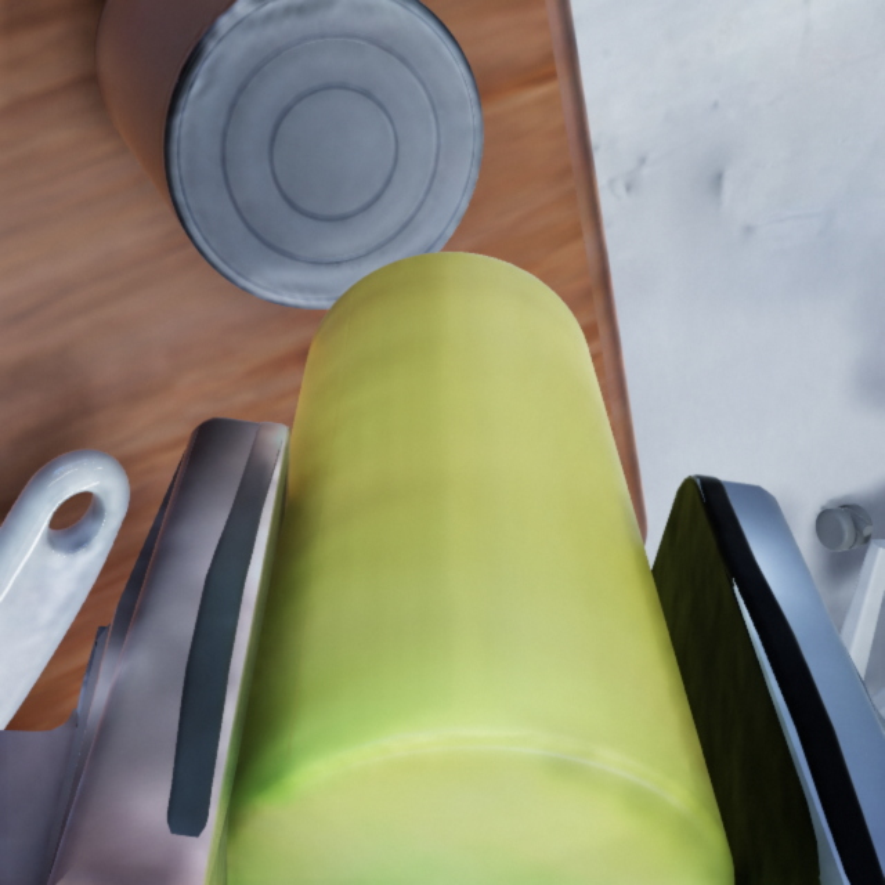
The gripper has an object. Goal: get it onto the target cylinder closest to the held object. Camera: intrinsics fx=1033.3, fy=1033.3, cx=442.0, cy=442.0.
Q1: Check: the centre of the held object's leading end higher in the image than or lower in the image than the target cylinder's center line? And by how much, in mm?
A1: 13 mm lower
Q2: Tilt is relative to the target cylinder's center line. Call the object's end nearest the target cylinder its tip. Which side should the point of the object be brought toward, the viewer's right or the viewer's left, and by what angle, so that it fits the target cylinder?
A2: The viewer's left, 23.1°
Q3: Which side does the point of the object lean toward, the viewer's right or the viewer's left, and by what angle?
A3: The viewer's right, 23.1°
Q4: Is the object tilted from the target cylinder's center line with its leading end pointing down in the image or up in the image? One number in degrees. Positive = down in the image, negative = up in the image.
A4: -1.4
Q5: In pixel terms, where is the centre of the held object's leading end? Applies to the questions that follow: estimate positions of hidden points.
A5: [448, 382]
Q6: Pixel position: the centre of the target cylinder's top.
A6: [334, 154]
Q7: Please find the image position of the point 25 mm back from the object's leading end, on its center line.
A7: [453, 529]
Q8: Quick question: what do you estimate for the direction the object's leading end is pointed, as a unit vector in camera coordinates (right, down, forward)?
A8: [-0.01, -0.54, 0.84]
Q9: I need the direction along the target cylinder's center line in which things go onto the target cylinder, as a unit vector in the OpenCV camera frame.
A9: [-0.40, -0.47, 0.78]
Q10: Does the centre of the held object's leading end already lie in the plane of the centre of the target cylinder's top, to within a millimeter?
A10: No
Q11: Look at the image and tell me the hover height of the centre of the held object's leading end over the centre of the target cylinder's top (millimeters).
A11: 41
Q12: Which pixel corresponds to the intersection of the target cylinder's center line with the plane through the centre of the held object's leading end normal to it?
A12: [468, 260]
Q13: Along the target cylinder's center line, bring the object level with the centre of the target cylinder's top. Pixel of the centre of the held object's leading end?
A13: [325, 253]
